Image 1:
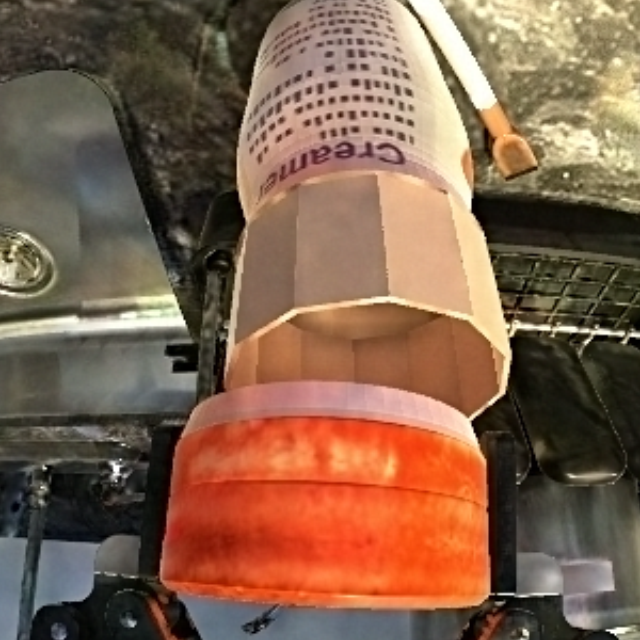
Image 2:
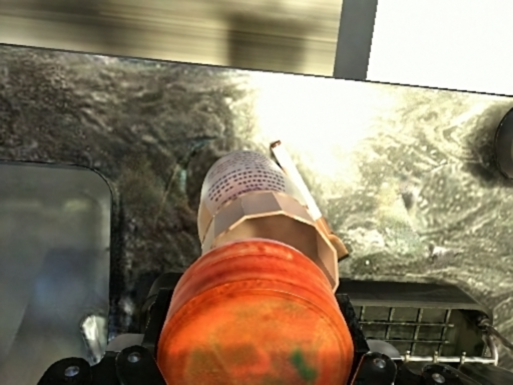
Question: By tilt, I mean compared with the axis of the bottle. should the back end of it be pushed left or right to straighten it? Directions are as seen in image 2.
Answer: right

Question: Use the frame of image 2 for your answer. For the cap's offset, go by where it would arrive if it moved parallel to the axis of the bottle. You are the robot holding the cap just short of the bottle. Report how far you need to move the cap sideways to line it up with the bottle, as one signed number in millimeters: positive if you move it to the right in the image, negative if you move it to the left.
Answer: +10.8 mm

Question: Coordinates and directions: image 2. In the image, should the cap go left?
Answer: No

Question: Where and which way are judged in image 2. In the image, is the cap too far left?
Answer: Yes

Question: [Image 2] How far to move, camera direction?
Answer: 6.5 mm toward the camera.

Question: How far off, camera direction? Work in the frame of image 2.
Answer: 6.5 mm too far from the camera.

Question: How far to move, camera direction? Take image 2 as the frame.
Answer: 6.5 mm toward the camera.

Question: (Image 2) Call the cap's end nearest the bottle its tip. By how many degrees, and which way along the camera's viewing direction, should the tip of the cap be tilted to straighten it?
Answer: 7° away from the camera

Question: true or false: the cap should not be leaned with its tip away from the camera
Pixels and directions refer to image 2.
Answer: false
